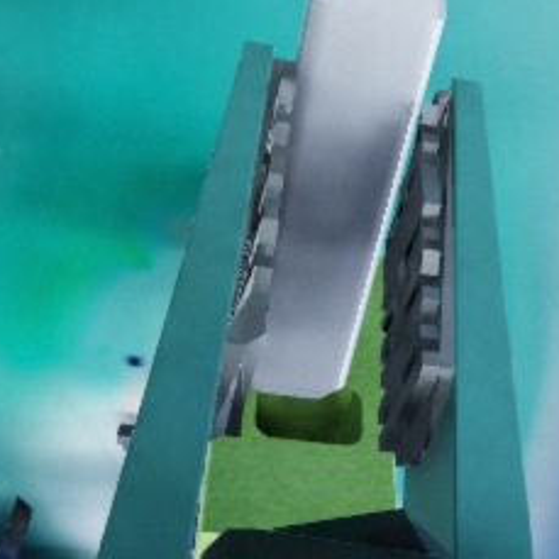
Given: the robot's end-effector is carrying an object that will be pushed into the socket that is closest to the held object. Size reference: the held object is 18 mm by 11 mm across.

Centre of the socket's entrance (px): [309, 411]
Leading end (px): [288, 376]
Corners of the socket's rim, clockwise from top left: [258, 377], [361, 389], [363, 447], [253, 435]
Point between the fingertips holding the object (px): [348, 123]
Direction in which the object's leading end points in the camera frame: [-0.18, 0.85, 0.50]
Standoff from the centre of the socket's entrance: 21.5 mm
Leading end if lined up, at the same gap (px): [327, 333]
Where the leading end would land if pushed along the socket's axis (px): [271, 456]

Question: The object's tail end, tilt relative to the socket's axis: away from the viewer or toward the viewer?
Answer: Away

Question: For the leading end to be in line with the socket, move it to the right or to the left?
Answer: Right

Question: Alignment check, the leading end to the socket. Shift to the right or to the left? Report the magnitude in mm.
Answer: 5.0 mm right

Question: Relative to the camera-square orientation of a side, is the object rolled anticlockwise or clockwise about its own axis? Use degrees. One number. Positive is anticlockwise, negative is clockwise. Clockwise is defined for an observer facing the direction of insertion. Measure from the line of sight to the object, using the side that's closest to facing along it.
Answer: +8.1

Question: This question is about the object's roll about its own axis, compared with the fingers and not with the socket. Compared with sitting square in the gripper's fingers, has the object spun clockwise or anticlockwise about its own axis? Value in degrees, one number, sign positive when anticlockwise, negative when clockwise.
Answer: +1.8

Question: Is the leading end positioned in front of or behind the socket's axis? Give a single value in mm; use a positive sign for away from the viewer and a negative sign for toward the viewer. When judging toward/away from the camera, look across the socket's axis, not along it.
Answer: -11.3

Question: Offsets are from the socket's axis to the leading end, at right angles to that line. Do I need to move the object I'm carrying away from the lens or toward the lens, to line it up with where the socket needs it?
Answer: I need to move it away from the lens.
